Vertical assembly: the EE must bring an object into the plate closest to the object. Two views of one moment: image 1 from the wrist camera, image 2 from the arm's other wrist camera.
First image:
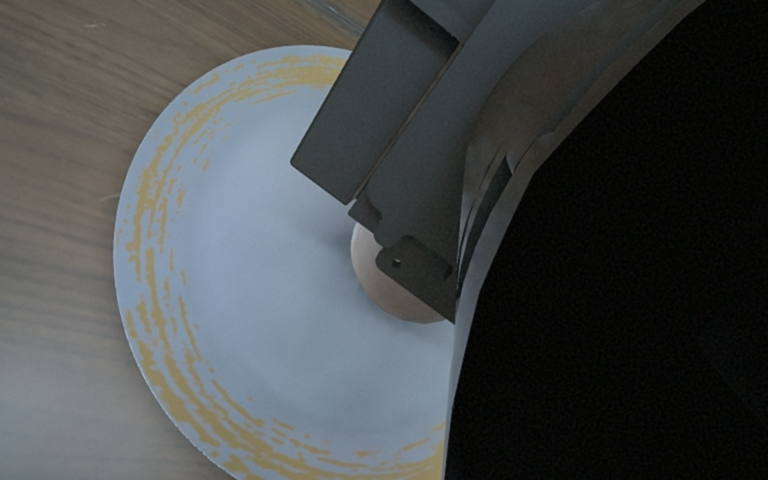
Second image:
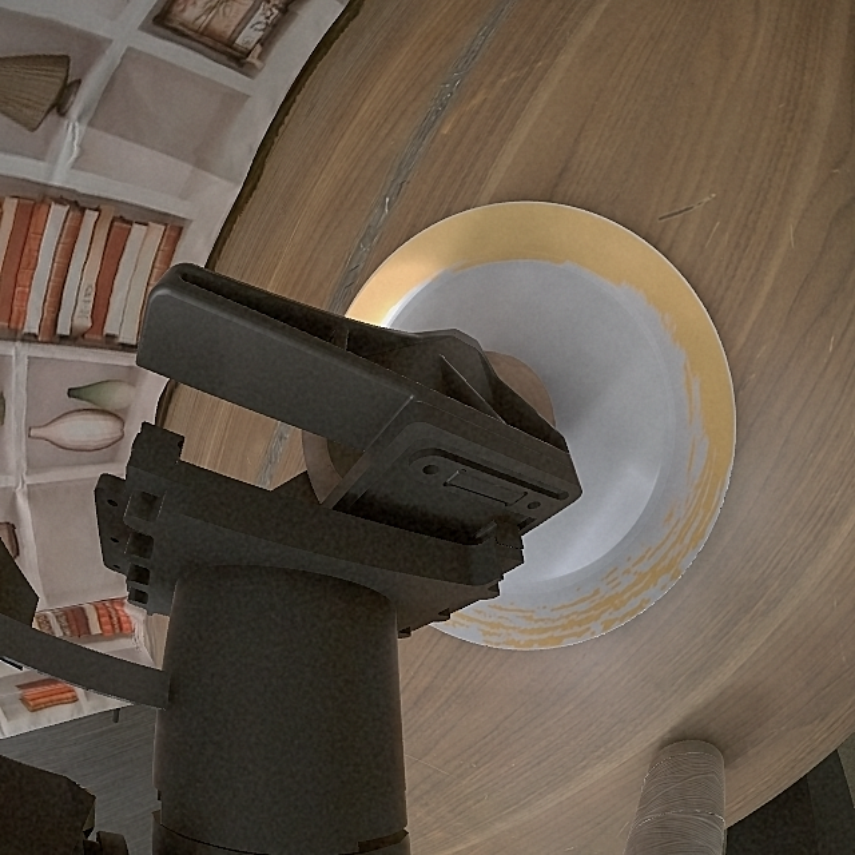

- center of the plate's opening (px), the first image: [388, 246]
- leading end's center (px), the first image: [412, 258]
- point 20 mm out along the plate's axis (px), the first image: [407, 237]
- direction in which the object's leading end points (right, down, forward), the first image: [-0.39, 0.42, 0.82]
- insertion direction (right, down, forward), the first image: [-0.51, 0.26, 0.82]
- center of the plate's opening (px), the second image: [485, 425]
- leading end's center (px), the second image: [491, 425]
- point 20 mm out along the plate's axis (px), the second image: [469, 424]
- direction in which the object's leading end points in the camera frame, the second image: [0.68, -0.07, 0.73]
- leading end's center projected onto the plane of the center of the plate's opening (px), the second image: [505, 425]
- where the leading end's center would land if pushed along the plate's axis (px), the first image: [393, 265]

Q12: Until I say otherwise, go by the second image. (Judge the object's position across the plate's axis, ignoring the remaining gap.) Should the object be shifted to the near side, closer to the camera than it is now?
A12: No

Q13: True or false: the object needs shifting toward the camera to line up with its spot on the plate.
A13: False

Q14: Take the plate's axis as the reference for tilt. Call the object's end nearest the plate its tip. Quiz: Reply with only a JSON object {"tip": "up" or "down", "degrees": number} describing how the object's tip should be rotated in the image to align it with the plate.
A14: {"tip": "down", "degrees": 4}

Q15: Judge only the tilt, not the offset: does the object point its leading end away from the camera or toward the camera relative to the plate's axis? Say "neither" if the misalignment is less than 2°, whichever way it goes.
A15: toward
